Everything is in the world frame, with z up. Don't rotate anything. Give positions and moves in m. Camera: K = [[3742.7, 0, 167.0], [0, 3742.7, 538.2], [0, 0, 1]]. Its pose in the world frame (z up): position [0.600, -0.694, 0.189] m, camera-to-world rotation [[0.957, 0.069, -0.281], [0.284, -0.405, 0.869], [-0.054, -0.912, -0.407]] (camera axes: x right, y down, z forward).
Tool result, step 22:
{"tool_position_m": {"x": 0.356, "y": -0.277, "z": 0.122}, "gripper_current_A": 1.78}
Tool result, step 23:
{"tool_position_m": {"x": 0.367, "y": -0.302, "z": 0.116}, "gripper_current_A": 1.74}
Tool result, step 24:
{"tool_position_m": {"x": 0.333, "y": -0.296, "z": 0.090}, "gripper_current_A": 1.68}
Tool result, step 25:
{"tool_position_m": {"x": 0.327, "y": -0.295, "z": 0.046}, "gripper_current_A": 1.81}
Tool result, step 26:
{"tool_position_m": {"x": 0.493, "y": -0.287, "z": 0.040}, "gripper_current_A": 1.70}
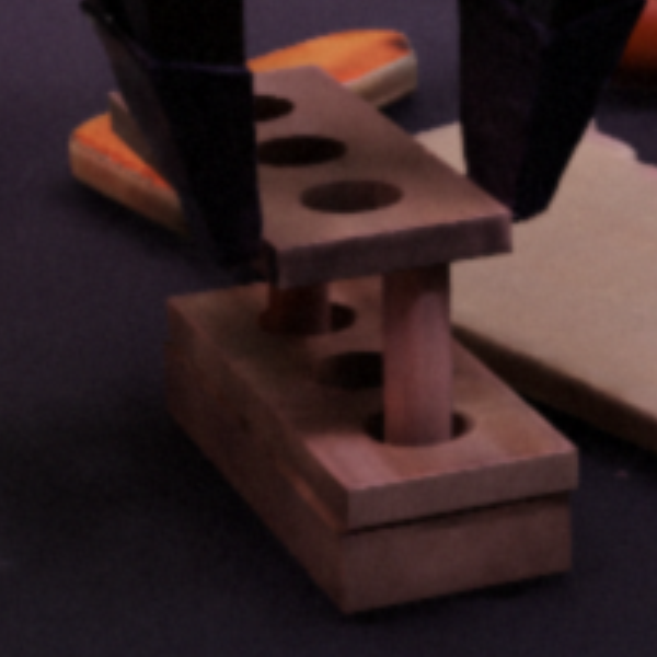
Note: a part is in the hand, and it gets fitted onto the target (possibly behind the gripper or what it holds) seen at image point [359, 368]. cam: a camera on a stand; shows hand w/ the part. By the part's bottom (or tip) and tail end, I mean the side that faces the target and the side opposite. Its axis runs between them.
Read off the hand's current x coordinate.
0.493
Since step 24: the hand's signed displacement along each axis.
{"x": 0.160, "y": 0.009, "z": -0.050}
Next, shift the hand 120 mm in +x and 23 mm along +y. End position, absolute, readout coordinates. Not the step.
{"x": 0.613, "y": -0.264, "z": 0.040}
